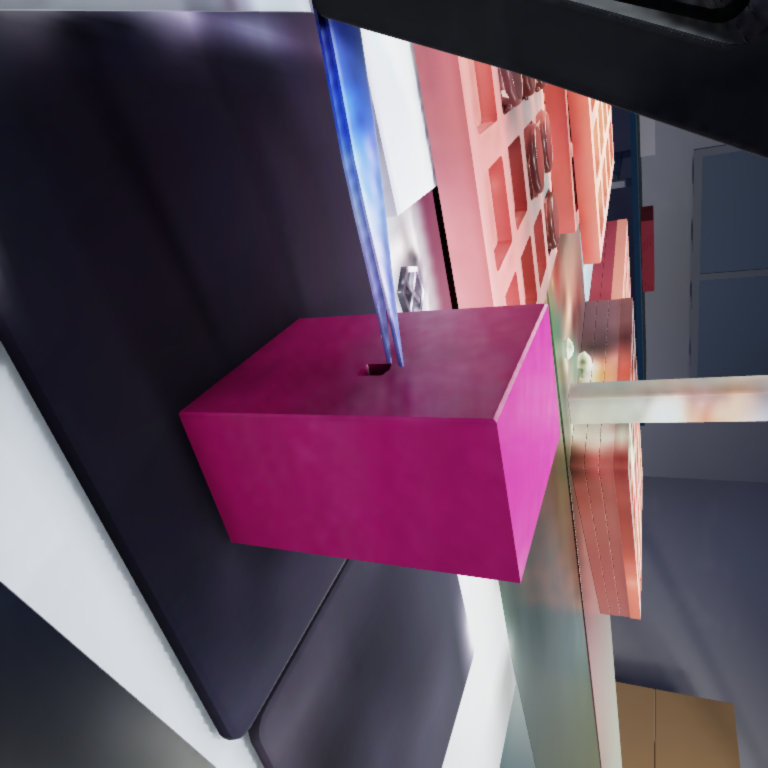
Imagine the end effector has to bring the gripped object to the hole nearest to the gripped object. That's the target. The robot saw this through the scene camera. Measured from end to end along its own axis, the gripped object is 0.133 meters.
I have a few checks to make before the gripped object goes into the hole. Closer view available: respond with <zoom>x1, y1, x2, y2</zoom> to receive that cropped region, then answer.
<zoom>320, 210, 490, 380</zoom>
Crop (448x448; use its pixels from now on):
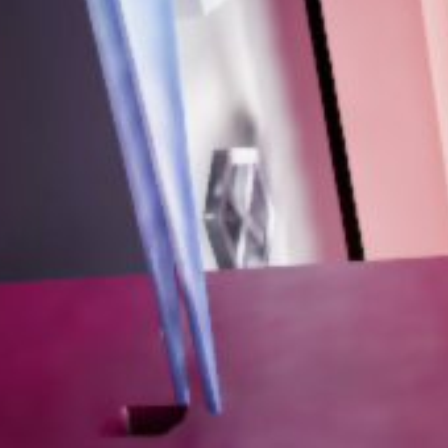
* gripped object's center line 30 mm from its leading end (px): x=147, y=86
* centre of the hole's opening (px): x=144, y=420
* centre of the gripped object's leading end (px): x=199, y=406

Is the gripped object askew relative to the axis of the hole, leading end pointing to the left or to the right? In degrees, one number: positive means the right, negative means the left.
-2.6

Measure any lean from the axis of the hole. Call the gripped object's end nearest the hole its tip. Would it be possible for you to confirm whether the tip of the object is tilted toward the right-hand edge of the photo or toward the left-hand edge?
It is tilted toward the left-hand edge.

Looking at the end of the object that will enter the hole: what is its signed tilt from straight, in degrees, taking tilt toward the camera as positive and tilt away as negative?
-10.7°

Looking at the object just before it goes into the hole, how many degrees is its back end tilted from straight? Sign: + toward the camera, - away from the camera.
+10.7°
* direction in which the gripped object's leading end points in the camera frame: [0.14, 0.80, 0.59]
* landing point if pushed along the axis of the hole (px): x=201, y=418

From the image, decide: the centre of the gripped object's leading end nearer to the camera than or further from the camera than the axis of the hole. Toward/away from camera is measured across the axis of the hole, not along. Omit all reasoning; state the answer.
nearer

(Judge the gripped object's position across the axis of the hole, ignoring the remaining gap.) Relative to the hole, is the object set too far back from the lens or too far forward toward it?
Too far forward toward the lens, 2 mm.
